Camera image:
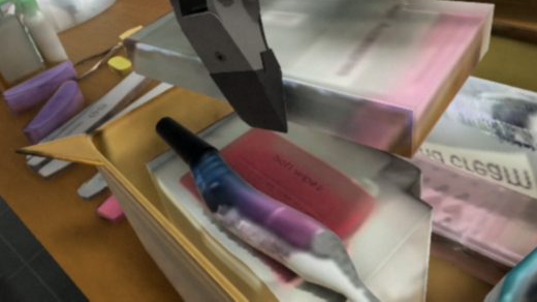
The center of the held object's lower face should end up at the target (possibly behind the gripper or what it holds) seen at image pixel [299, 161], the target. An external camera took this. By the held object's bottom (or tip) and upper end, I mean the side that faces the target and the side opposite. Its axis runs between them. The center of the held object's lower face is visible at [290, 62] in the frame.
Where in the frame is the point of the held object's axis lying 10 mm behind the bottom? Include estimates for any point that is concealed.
[287, 43]
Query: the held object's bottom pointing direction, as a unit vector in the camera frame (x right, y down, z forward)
[0.21, 0.79, 0.58]
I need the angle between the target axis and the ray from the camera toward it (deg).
47
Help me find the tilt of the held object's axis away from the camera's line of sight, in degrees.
60
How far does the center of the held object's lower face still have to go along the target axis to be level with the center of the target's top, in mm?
62 mm
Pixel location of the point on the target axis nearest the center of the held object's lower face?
[283, 61]
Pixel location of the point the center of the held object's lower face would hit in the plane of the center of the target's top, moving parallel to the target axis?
[305, 164]
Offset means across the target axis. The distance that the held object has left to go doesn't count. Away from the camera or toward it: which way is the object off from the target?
toward
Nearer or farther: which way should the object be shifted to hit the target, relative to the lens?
Farther
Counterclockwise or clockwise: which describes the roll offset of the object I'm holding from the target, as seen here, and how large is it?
Counterclockwise, 13°.
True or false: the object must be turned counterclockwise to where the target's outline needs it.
False
